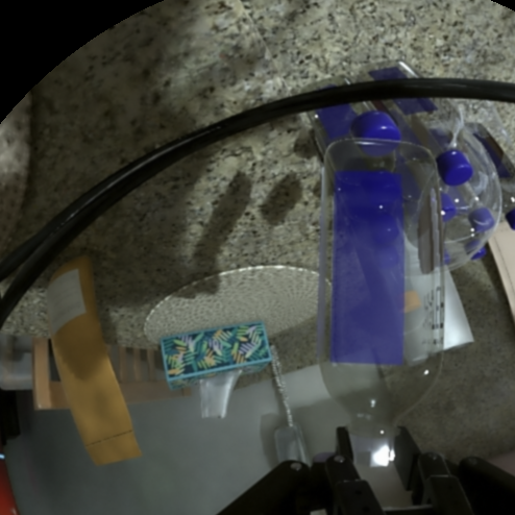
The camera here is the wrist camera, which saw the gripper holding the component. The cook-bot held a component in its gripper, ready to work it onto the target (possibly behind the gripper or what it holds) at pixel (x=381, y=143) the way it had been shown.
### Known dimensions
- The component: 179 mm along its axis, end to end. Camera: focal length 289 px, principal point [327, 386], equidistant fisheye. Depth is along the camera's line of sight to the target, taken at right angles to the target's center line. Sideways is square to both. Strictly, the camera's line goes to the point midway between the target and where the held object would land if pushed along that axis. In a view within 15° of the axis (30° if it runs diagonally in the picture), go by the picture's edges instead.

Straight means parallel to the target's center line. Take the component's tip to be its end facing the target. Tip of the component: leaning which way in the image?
Right
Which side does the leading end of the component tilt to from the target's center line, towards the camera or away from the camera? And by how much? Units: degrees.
2.6° towards
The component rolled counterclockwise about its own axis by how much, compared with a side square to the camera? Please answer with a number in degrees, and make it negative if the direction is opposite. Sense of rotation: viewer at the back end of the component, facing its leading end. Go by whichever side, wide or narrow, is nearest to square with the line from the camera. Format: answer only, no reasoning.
-6.7
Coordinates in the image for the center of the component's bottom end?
[376, 163]
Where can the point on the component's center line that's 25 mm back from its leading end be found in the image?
[377, 196]
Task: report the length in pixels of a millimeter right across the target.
1.5
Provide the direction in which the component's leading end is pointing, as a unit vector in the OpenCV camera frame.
[0.03, -0.99, -0.15]
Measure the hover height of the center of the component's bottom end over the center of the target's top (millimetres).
19.6
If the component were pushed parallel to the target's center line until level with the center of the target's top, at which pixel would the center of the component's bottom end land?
[366, 144]
